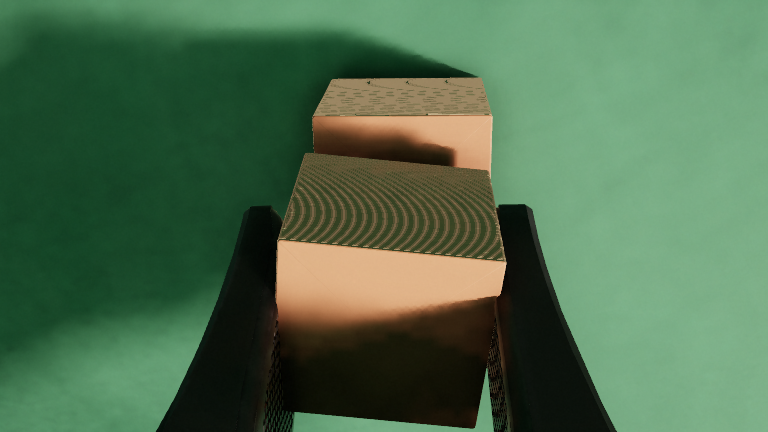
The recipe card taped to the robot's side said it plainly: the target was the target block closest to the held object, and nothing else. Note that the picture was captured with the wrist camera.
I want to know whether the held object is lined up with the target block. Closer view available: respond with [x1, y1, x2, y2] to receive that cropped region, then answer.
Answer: [210, 52, 590, 432]
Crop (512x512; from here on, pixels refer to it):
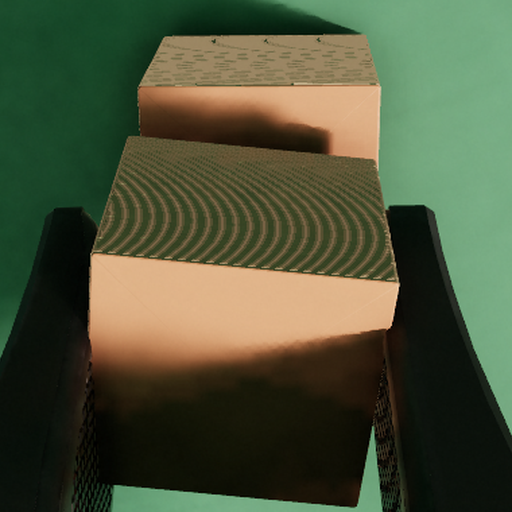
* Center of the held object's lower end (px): [241, 250]
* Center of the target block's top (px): [259, 195]
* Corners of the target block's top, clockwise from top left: [135, 85], [382, 83], [375, 298], [147, 297]
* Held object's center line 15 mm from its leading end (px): [237, 314]
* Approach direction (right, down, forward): [0.05, -0.38, 0.92]
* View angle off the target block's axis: 20.9 degrees
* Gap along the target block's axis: 5 mm
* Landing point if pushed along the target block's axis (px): [242, 236]
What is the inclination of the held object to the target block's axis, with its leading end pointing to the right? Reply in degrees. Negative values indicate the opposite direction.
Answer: -1.4
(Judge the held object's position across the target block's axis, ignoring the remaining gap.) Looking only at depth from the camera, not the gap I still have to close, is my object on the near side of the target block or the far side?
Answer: It's on the far side.
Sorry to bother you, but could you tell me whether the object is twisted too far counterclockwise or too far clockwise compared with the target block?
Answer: Clockwise
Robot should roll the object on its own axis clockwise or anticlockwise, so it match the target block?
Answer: anticlockwise
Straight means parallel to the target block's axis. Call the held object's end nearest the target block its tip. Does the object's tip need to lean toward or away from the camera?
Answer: It needs to lean away from the camera.
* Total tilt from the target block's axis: 5.7 degrees
